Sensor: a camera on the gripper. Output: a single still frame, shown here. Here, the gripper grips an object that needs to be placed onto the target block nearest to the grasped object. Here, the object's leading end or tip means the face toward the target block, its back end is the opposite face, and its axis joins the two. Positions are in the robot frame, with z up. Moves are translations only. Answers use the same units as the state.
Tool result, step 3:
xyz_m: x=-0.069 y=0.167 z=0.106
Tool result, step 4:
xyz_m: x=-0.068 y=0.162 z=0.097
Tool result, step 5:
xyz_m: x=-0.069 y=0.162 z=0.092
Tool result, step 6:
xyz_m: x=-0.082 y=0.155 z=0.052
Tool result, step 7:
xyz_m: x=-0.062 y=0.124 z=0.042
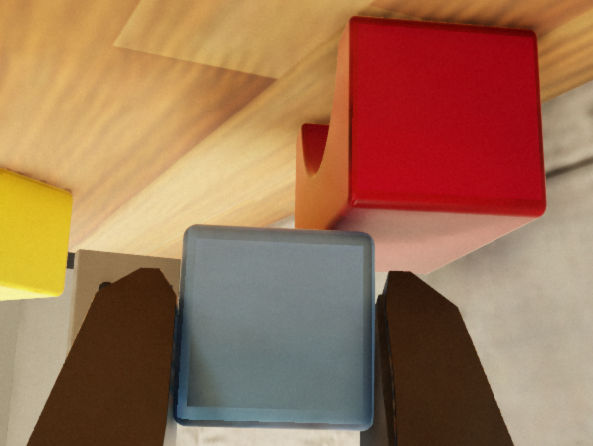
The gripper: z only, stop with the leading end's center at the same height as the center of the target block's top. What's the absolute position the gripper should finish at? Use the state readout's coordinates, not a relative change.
x=-0.062 y=0.124 z=0.040
